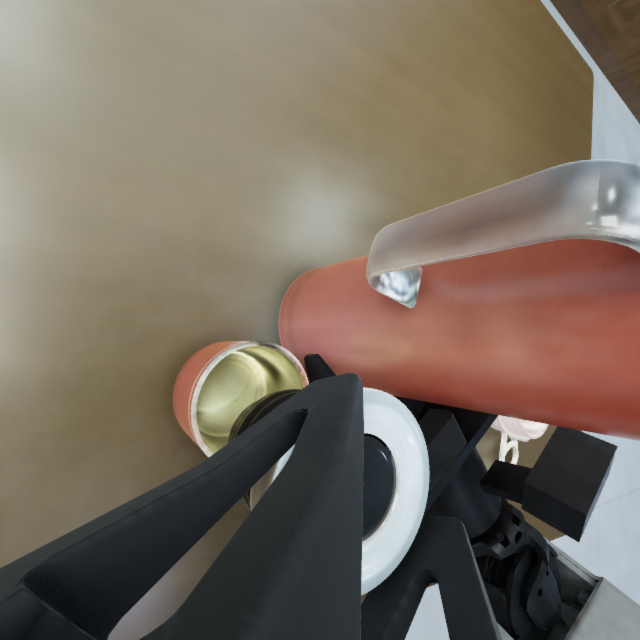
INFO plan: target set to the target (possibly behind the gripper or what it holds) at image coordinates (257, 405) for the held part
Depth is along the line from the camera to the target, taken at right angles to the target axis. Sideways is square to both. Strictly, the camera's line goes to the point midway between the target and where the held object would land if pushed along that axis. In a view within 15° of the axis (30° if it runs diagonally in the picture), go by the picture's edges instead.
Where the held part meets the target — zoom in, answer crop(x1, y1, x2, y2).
crop(80, 240, 420, 580)
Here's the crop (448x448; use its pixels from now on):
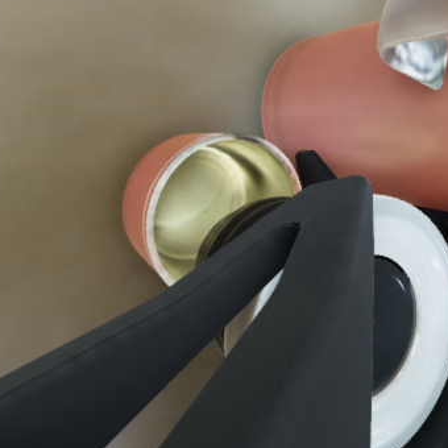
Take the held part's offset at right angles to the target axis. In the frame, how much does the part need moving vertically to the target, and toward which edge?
11.0 mm, toward the top edge
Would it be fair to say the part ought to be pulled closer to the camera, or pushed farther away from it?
pushed
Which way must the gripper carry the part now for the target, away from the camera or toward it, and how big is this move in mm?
Away from the camera, 9.3 mm.
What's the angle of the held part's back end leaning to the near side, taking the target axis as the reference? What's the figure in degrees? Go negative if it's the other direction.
0.8
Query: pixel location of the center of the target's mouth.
(233, 217)
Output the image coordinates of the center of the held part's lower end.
(246, 262)
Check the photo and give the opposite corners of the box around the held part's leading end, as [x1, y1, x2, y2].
[193, 206, 293, 320]
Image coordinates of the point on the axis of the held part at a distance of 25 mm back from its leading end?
(290, 286)
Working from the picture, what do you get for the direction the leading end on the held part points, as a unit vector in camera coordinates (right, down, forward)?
[-0.55, 0.05, 0.83]
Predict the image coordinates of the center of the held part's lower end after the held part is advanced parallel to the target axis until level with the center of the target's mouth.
(198, 235)
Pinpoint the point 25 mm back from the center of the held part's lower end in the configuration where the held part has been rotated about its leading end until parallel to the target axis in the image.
(290, 287)
